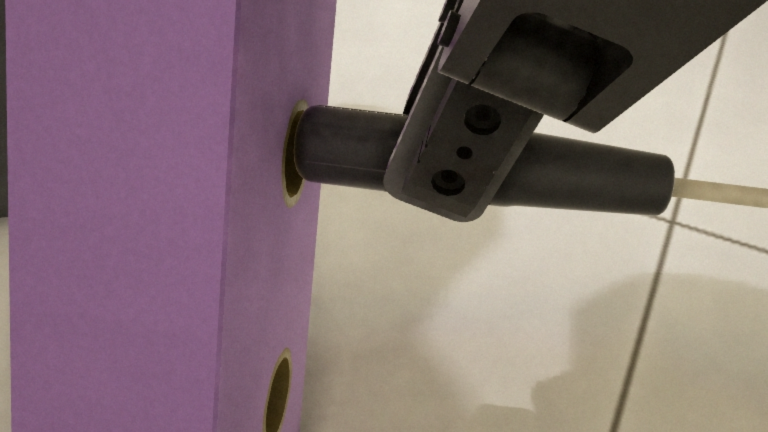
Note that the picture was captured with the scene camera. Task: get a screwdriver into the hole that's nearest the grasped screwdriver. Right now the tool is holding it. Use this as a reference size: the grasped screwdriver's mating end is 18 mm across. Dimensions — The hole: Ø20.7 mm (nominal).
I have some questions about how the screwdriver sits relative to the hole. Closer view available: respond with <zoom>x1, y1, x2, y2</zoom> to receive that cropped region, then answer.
<zoom>190, 0, 540, 350</zoom>
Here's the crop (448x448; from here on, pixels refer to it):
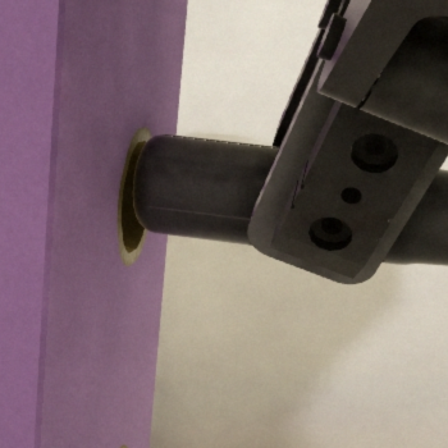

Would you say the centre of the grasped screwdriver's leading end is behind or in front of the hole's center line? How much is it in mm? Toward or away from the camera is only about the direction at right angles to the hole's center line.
1.5 mm in front

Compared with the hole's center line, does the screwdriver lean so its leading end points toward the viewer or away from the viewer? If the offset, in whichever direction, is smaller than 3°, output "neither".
neither

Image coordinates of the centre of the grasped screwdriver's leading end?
(141, 181)

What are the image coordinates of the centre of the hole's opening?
(137, 196)

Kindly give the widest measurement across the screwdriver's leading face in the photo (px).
90

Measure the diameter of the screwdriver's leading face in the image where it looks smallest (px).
23

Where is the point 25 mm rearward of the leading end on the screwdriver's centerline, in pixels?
(278, 197)

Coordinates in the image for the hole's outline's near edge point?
(122, 195)

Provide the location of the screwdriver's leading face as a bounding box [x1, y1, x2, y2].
[128, 136, 153, 225]

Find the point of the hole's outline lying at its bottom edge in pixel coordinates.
(131, 253)

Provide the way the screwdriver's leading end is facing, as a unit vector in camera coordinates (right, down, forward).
[-0.98, -0.13, 0.12]

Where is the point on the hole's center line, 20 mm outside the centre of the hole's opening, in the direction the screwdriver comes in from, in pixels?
(245, 210)

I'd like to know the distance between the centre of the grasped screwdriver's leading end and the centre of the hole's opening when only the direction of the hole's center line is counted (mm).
0.8

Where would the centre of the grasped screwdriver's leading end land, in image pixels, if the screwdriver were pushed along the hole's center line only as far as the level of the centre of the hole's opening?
(137, 180)

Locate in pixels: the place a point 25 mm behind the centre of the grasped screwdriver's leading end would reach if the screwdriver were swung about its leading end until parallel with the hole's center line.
(278, 198)
